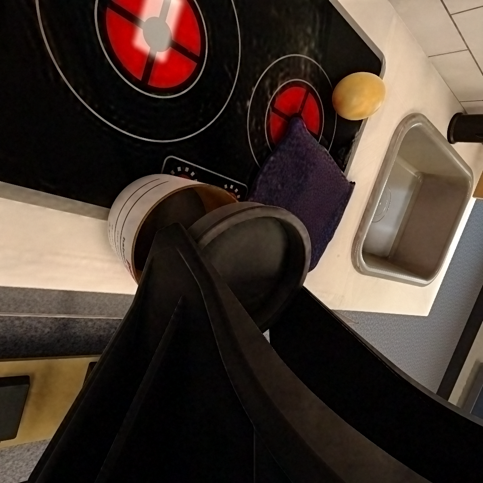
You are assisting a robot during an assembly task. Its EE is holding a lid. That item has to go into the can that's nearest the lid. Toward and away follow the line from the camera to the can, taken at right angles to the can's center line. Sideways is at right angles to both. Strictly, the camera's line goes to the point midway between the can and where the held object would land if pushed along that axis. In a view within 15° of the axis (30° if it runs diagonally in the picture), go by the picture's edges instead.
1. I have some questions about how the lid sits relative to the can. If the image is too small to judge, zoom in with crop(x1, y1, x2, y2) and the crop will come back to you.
crop(40, 120, 270, 350)
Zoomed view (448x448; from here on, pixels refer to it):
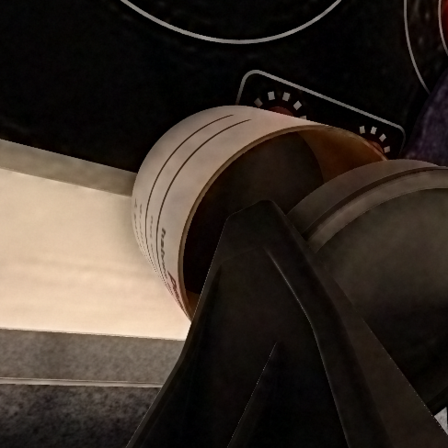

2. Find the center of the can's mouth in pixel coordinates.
[308, 253]

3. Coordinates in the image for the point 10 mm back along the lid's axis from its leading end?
[398, 317]

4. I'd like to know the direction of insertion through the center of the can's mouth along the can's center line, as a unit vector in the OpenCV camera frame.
[-0.57, -0.28, 0.77]

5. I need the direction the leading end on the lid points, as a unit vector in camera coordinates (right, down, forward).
[-0.53, -0.44, 0.72]

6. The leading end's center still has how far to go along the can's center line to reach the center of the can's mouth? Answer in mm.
29.2 mm

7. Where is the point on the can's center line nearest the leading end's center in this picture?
[371, 294]

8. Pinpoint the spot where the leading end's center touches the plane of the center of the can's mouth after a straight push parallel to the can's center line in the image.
[309, 251]

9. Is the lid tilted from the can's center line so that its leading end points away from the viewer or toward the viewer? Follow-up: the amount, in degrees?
toward, 5 deg

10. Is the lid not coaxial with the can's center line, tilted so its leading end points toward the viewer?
yes

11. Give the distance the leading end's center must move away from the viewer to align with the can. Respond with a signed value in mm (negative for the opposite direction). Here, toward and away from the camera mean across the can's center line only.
-0.2
